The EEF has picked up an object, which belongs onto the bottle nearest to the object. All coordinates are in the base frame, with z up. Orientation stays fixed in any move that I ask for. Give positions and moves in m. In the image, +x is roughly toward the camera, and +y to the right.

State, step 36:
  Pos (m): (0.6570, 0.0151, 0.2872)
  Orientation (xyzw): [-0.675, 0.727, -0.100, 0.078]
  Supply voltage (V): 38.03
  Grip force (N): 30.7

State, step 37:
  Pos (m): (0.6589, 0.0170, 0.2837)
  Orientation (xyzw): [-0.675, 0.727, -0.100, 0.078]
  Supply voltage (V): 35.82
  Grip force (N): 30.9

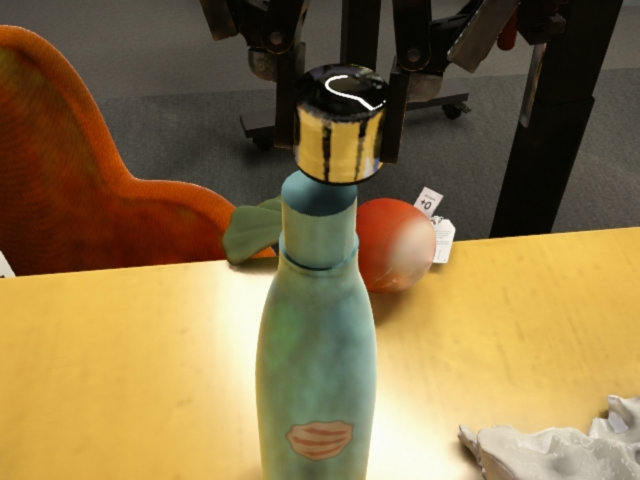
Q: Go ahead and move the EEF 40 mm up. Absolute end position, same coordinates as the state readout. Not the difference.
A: (0.6589, 0.0170, 0.3237)
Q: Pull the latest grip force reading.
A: 30.9 N
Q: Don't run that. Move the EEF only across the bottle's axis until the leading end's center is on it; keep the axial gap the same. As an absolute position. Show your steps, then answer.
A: Now at (0.6589, 0.0170, 0.2837)
Move by (0.0051, -0.0073, 0.0000)
x: 0.6589 + 0.0051 = 0.6640
y: 0.0170 - 0.0073 = 0.0097
z: 0.2837 + 0.0000 = 0.2837
So: (0.6640, 0.0097, 0.2837)
